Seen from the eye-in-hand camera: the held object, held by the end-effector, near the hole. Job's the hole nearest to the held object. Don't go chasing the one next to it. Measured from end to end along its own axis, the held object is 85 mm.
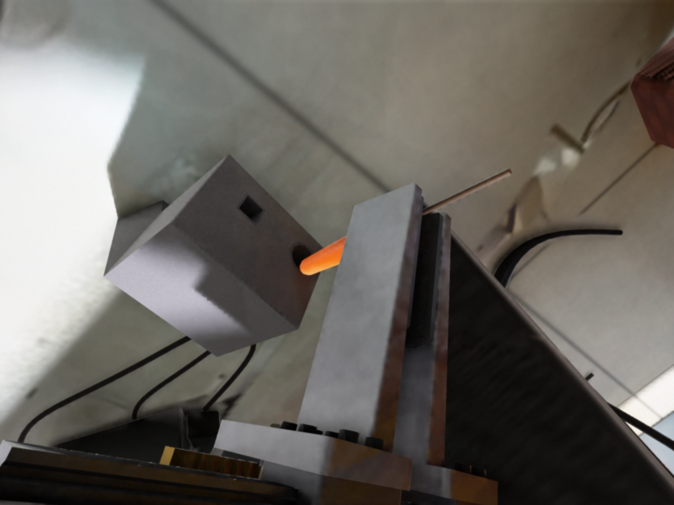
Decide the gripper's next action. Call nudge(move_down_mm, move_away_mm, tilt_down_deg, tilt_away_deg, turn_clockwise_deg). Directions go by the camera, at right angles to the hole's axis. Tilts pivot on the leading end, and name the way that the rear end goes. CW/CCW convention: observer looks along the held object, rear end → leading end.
nudge(-4.1, 4.2, 0, 0, 0)
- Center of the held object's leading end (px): [304, 268]
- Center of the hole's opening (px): [303, 258]
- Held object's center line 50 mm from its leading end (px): [407, 220]
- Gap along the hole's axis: 1.8 mm
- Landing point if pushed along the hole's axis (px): [301, 270]
